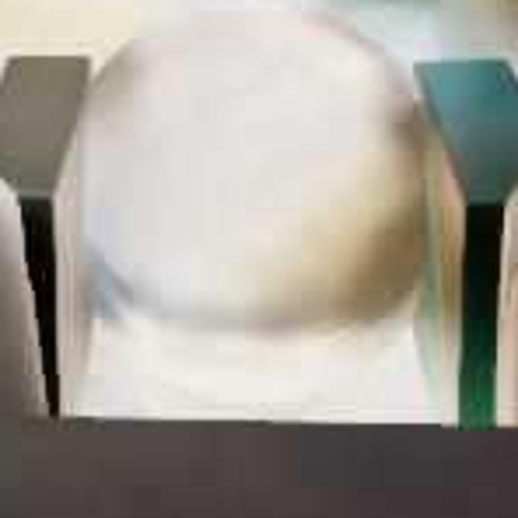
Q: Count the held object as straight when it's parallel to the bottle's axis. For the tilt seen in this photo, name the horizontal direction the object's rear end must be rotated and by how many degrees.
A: Right, 2.3°

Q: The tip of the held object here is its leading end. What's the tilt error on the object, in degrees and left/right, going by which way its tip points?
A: 2.3° right

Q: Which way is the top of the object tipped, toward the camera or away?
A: toward

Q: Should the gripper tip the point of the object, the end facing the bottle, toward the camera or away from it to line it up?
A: Toward the camera

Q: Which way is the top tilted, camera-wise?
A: Toward the camera.

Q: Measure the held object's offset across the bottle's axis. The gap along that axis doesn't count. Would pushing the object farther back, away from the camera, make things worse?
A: Yes

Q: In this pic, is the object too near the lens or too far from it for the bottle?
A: Too far

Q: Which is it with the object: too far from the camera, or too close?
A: Too far from the camera, 5 mm.

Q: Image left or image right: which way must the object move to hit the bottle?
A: Image right
